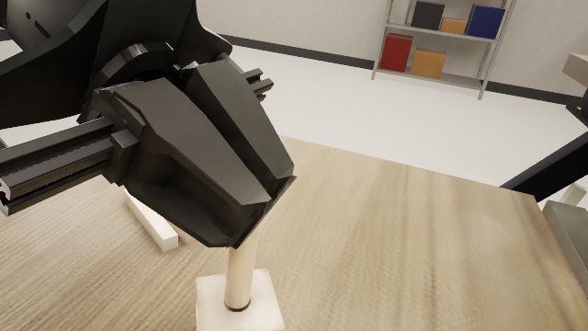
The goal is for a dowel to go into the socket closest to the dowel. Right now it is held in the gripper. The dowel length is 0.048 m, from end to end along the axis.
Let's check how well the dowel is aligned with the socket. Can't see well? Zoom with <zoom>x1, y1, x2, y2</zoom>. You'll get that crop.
<zoom>180, 200, 300, 320</zoom>
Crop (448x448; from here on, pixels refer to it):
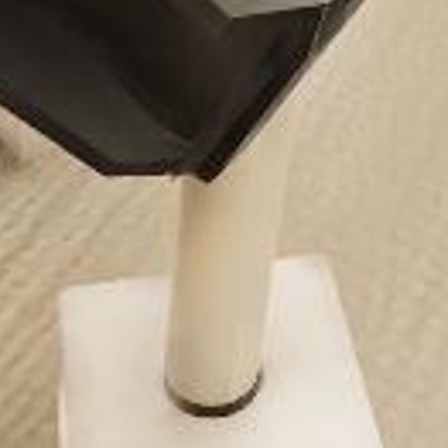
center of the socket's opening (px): (213, 376)
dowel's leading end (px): (211, 368)
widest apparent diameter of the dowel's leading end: 95 px
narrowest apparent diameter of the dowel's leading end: 78 px
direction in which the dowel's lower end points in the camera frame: [-0.16, 0.85, 0.51]
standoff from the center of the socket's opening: 2 mm
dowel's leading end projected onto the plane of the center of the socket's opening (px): (210, 379)
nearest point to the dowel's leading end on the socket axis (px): (213, 364)
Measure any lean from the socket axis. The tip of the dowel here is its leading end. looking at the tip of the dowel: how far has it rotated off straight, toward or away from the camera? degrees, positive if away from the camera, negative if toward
+3°
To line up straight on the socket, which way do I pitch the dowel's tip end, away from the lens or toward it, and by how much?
Toward the lens, 3°
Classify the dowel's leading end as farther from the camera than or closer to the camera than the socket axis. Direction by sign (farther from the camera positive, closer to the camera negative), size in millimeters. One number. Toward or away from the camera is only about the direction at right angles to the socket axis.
0
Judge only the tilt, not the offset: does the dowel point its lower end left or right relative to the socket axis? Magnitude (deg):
2° left
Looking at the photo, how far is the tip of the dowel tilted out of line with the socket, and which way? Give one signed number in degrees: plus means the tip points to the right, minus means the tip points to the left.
-2°
